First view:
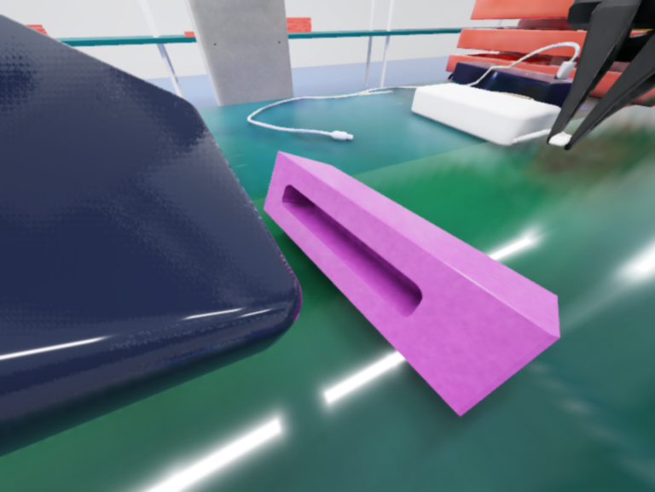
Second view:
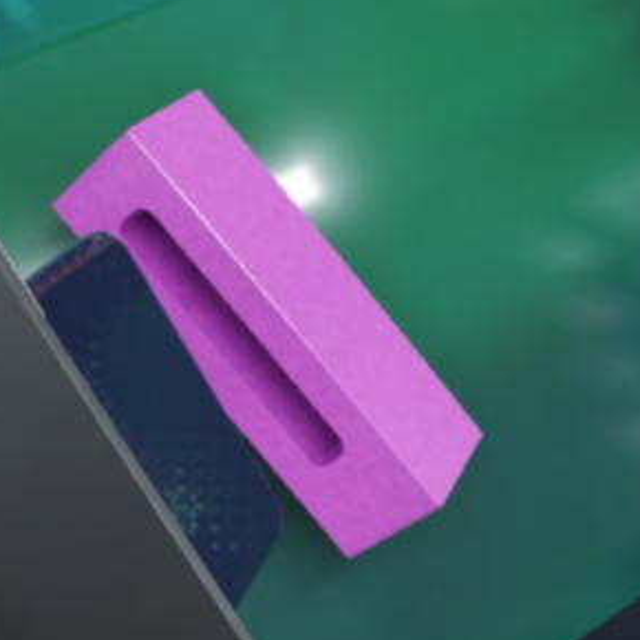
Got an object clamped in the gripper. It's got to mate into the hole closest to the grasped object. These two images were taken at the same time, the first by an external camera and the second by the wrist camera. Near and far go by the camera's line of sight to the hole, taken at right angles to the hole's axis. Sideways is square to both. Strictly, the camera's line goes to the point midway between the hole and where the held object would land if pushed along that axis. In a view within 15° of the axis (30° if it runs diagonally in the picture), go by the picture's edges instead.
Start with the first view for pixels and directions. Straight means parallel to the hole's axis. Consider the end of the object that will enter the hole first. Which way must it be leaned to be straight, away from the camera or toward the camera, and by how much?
Toward the camera, 5°
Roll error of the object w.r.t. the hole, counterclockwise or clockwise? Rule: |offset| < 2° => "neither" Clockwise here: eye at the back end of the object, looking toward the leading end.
Clockwise
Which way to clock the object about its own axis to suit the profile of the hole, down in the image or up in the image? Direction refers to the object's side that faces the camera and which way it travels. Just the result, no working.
Up
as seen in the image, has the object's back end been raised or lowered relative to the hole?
it's been raised.
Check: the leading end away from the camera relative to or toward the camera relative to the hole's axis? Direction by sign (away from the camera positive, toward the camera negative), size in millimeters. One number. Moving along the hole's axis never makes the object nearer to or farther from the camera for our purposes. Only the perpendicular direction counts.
-5
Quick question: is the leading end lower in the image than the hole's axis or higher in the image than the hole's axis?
Higher
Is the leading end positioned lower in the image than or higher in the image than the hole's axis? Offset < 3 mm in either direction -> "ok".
Higher
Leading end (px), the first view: [231, 185]
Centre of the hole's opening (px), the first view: [333, 235]
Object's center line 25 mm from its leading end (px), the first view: [58, 146]
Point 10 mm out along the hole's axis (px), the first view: [313, 236]
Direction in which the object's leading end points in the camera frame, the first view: [0.65, 0.01, 0.76]
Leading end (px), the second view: [190, 380]
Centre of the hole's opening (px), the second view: [232, 338]
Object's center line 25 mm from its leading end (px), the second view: [143, 434]
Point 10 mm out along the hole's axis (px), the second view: [213, 356]
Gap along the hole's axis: 40 mm
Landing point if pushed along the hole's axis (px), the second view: [268, 303]
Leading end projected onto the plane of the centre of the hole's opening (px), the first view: [345, 199]
